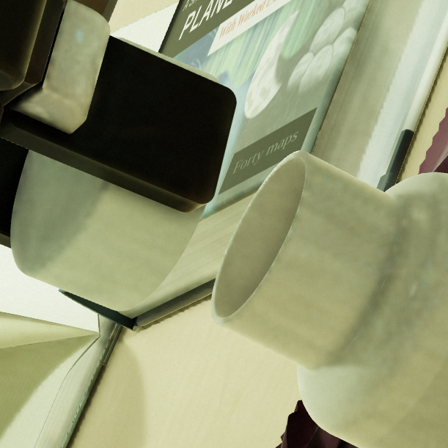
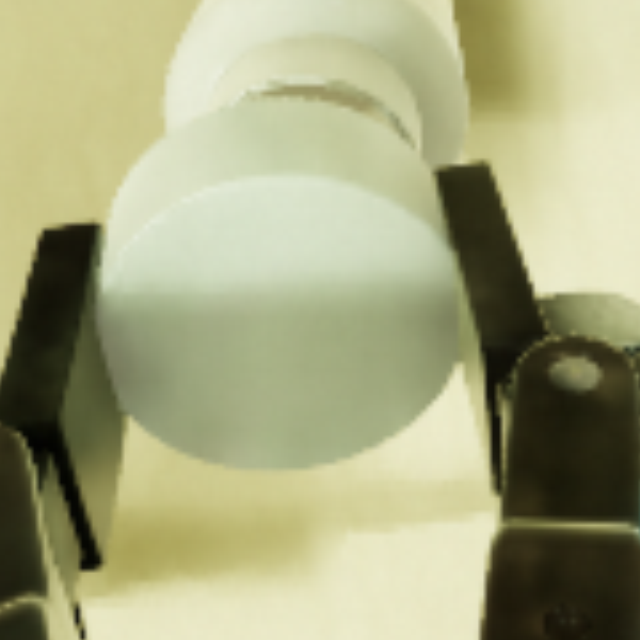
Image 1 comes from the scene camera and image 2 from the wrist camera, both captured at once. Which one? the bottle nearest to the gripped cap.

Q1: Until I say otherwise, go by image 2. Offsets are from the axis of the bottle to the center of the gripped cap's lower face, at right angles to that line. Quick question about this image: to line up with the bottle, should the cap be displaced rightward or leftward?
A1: It should be displaced rightward.
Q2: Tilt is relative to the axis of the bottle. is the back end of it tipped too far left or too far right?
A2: right
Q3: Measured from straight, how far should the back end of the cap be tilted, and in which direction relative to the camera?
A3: 5°, toward the camera
